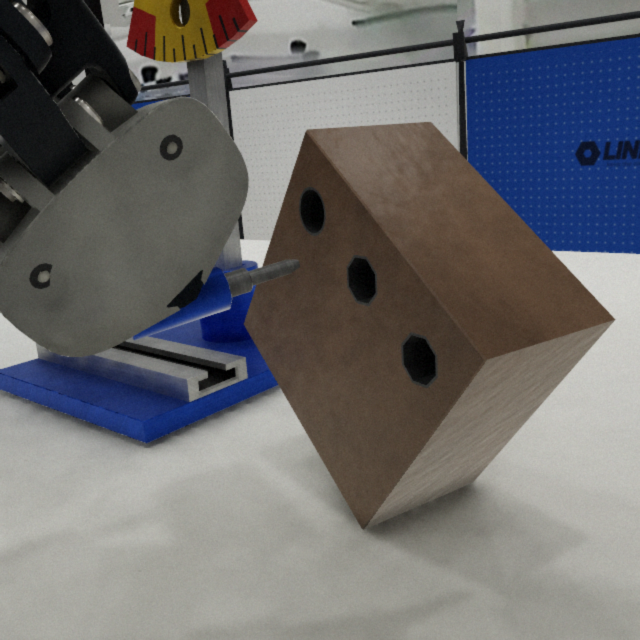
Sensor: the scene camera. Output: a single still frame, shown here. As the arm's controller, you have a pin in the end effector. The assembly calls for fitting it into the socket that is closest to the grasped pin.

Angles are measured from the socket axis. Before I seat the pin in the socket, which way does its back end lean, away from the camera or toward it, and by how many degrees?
Away from the camera, by 7 degrees.
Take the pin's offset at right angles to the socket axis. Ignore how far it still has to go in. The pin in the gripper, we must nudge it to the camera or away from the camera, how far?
To the camera, 3.5 mm.
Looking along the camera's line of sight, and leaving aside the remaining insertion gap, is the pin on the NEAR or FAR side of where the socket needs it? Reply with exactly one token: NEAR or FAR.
FAR
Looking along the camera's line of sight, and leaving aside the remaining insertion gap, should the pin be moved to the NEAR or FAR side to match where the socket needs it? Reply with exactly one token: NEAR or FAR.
NEAR
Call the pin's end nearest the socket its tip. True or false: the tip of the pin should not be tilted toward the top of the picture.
True
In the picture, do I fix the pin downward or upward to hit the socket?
Fix it downward in the picture.
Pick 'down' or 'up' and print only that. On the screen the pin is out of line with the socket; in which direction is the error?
up
